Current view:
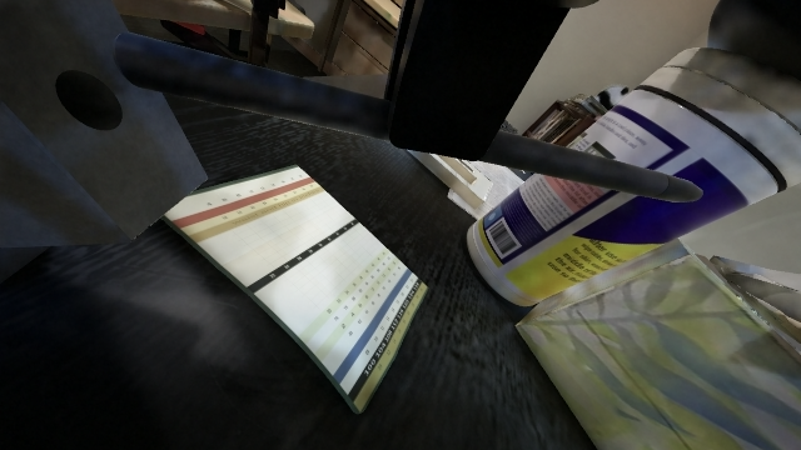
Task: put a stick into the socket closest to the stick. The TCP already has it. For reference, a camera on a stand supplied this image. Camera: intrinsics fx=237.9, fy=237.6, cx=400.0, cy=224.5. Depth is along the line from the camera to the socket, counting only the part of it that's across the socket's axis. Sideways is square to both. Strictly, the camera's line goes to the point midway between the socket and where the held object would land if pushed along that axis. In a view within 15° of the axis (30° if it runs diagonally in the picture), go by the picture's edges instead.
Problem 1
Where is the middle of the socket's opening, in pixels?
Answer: (92, 101)
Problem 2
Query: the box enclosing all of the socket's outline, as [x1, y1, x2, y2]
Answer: [55, 70, 122, 130]
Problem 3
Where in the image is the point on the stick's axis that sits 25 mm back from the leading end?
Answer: (286, 97)
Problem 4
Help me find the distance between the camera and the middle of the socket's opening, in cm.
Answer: 8.3 cm
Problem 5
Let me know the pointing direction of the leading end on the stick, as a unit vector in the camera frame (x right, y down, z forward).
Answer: [-0.96, -0.12, -0.27]
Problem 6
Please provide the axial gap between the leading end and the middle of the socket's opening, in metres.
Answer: 0.016 m
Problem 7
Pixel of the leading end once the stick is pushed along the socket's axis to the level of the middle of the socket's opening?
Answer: (32, 60)
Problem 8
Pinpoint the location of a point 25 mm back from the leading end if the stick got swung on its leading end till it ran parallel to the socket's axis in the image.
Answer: (278, 59)
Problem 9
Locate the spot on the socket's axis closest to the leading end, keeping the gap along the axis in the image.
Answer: (173, 101)
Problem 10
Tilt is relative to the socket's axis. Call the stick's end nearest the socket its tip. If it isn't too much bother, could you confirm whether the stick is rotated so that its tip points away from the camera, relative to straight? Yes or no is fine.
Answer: No
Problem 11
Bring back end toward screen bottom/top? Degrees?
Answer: Toward screen top, 14°
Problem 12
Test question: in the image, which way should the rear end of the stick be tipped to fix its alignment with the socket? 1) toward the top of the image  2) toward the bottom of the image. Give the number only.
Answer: 1
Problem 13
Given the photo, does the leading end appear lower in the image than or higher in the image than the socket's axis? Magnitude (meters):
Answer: Higher, 0.007 m
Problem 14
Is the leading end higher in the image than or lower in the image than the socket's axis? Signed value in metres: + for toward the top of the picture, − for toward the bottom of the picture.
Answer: 0.007
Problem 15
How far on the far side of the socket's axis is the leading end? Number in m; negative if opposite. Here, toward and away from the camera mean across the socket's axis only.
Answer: -0.006
